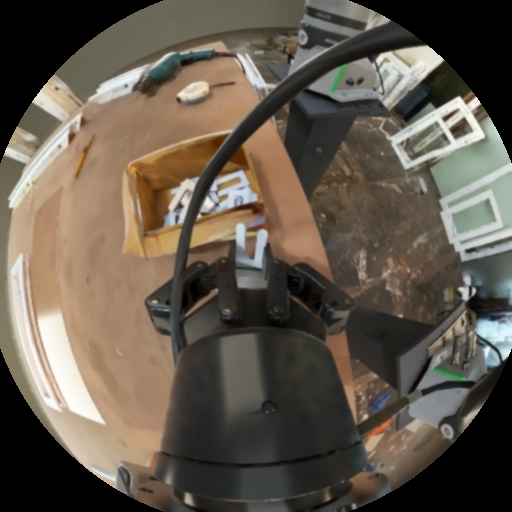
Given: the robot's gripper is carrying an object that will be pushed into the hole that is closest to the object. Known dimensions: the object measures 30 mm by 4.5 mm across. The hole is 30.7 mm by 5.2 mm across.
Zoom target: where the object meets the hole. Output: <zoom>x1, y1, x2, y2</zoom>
<zoom>200, 200, 300, 300</zoom>
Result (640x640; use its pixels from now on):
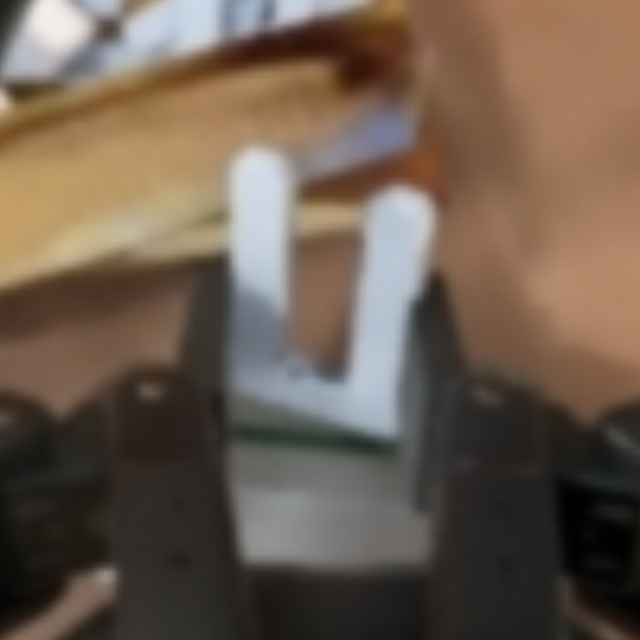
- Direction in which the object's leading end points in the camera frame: [-0.07, 0.68, 0.73]
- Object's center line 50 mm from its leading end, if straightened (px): x=332, y=124
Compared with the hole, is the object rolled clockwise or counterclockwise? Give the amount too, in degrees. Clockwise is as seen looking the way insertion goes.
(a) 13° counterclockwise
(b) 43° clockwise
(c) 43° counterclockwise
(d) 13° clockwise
d
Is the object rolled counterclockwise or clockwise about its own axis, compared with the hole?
Clockwise
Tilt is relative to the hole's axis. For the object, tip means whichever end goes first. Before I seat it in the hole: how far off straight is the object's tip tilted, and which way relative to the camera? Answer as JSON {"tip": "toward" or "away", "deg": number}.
{"tip": "away", "deg": 19}
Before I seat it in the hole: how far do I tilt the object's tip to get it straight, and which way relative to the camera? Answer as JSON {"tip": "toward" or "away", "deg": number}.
{"tip": "toward", "deg": 19}
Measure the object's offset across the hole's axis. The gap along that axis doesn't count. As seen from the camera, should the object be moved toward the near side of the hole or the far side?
far
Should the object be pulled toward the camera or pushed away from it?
pushed
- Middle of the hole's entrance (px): x=292, y=438
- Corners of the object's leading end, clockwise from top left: x=240, y=373, x=403, y=424, x=395, y=443, x=229, y=391
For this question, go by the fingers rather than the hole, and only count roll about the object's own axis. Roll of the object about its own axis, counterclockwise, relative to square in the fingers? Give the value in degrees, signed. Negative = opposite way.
-21
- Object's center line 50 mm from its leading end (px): x=332, y=176
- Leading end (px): x=316, y=407
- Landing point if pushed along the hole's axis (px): x=313, y=457
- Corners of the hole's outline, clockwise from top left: x=210, y=422, x=378, y=439, x=376, y=454, x=205, y=437
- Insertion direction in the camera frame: [-0.07, 0.88, 0.47]
